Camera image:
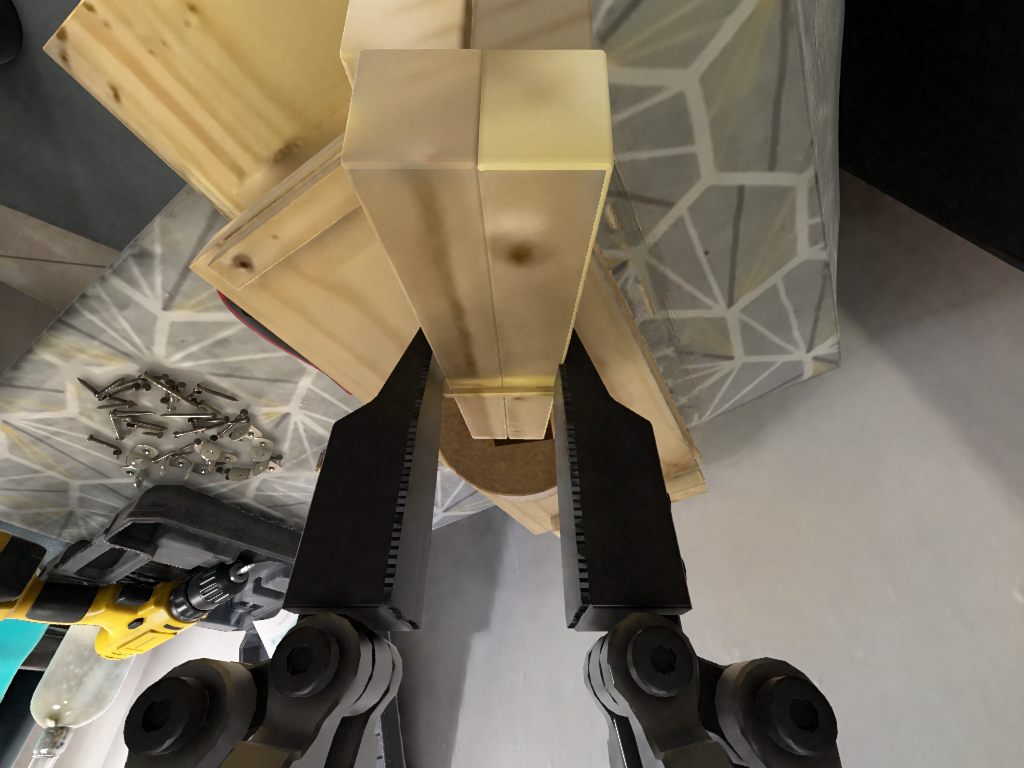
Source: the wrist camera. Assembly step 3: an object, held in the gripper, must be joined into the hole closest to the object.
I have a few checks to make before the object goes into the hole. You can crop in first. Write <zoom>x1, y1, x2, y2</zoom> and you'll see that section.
<zoom>350, 300, 610, 560</zoom>
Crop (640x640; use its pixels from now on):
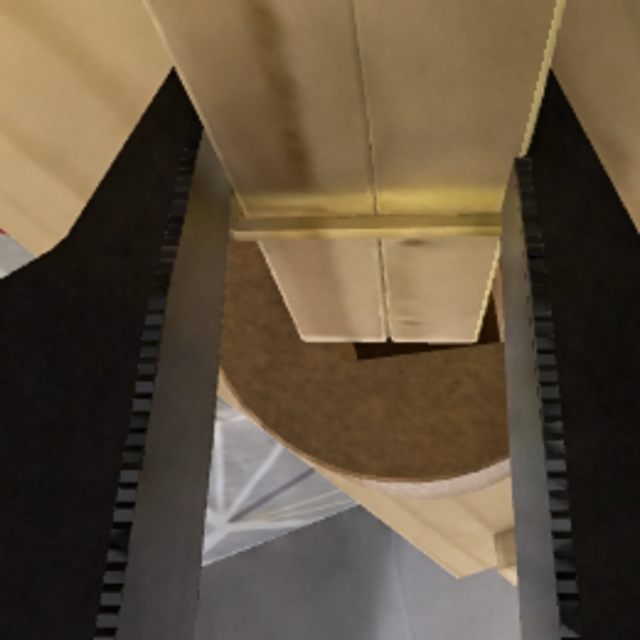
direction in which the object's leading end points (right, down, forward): [0.01, 0.32, 0.95]
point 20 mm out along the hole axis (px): [395, 224]
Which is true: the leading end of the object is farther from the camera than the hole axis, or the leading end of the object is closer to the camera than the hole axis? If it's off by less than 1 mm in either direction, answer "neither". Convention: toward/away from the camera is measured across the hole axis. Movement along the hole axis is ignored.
closer
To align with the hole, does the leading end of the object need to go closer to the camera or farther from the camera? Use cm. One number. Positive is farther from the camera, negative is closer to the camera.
+0.15
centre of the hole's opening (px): [406, 262]
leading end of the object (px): [382, 249]
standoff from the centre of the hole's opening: 1.56 cm
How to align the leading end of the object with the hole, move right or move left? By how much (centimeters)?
right, 0.27 cm
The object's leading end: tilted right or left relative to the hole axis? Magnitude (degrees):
left, 4°
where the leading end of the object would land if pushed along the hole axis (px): [391, 277]
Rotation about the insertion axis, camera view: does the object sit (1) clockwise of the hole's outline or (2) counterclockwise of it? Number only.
1
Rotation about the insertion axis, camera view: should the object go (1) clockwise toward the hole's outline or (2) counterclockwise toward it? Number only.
2
